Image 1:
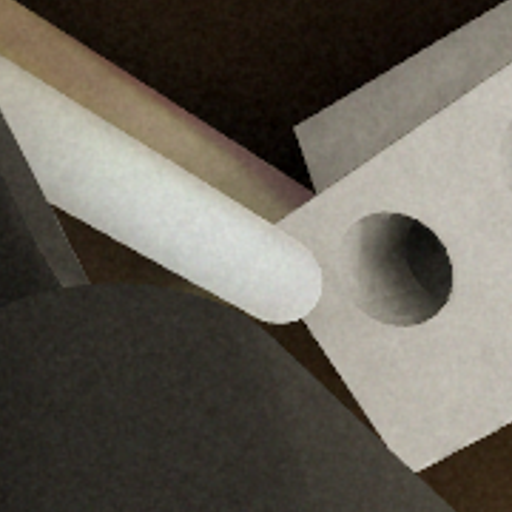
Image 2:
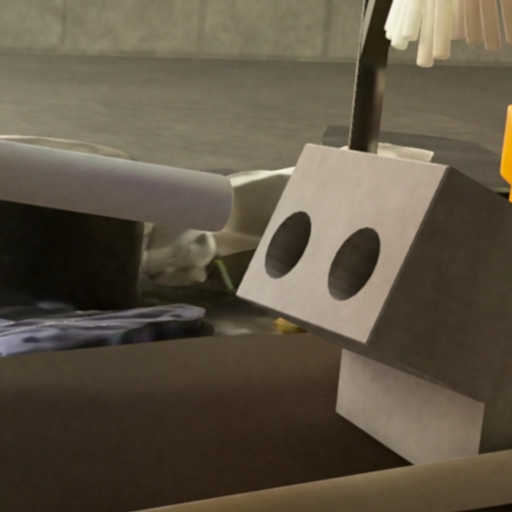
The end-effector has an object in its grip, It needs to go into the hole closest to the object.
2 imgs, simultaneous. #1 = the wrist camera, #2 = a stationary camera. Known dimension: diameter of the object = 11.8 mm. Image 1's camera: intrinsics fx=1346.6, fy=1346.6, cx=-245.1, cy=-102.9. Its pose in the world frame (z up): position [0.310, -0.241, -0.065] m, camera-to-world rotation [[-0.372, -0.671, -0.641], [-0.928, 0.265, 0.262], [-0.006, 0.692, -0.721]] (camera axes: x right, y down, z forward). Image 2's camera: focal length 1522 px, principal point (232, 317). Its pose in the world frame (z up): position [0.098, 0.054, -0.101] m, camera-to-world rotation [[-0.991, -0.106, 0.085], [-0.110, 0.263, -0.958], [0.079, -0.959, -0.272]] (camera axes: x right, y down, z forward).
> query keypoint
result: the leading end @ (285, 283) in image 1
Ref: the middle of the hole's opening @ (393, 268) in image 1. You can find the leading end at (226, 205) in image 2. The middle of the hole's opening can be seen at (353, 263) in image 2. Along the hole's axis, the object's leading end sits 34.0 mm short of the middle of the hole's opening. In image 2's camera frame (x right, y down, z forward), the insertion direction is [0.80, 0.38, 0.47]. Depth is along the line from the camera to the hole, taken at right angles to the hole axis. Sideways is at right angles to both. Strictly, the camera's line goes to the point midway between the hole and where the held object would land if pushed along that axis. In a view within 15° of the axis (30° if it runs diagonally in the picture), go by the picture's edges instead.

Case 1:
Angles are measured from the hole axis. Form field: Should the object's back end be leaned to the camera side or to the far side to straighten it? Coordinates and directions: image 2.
The back end should be leaned 8° to the camera side.
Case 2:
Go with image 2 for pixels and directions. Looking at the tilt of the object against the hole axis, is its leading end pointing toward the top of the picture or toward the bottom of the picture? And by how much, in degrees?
18° up
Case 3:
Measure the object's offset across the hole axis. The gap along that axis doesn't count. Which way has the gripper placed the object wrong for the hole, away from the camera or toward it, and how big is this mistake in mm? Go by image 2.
Toward the camera, 1.9 mm.
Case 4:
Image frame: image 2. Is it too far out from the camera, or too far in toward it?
Too far in toward the camera, 1.9 mm.
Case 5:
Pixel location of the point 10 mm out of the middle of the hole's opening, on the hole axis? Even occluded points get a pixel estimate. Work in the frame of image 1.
(368, 273)
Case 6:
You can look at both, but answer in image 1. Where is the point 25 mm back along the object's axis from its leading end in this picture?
(197, 231)
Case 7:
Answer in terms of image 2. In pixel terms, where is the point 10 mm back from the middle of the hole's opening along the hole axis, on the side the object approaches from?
(317, 245)
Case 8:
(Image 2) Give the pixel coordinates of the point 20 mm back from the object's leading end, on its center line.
(131, 190)
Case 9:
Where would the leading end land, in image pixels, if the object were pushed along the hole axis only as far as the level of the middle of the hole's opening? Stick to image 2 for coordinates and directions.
(354, 272)
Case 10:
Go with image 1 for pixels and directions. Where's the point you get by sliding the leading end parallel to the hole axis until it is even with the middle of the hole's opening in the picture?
(377, 265)
